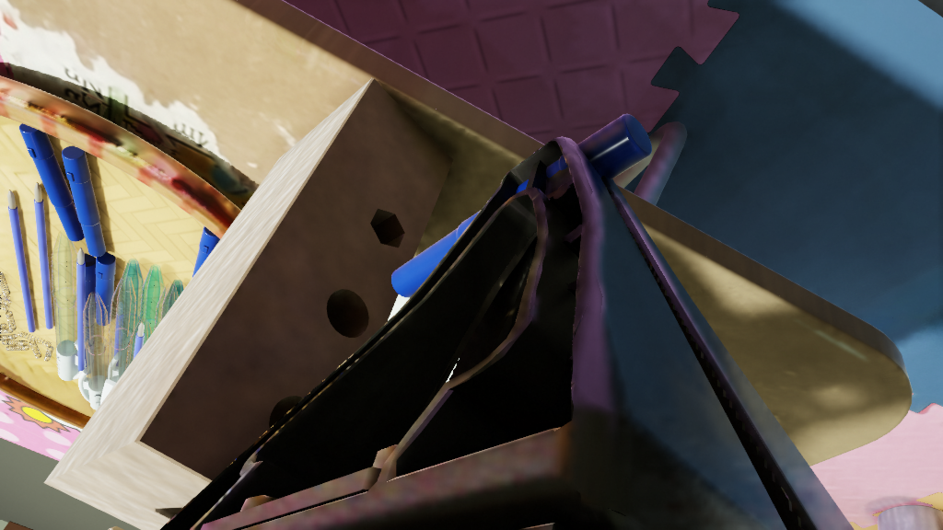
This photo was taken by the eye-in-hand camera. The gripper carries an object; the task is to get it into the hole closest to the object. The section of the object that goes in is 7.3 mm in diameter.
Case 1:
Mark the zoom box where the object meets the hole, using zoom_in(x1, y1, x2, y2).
zoom_in(270, 180, 500, 410)
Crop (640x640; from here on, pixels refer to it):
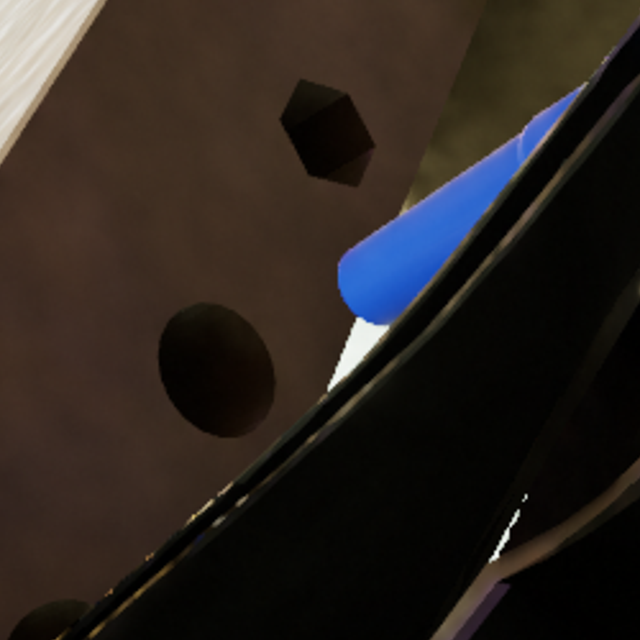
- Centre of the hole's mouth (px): (218, 369)
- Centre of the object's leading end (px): (370, 288)
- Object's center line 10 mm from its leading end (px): (457, 232)
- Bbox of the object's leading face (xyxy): [334, 249, 404, 328]
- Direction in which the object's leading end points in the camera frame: [-0.68, 0.41, 0.61]
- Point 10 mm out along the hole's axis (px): (294, 331)
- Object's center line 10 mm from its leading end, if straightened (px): (462, 241)
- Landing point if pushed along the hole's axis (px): (202, 373)
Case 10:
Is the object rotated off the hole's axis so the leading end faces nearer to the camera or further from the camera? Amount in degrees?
0°
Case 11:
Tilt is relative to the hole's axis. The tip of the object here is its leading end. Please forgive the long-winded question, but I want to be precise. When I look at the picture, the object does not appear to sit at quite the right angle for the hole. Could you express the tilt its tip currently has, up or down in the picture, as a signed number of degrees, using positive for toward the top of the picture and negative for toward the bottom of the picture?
-4°
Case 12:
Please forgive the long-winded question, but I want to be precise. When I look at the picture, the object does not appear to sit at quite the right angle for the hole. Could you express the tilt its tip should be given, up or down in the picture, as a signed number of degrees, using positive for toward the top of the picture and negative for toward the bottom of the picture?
+4°
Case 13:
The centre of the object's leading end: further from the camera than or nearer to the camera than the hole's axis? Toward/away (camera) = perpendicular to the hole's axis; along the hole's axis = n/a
Nearer
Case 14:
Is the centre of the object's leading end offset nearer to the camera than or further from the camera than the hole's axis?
Nearer
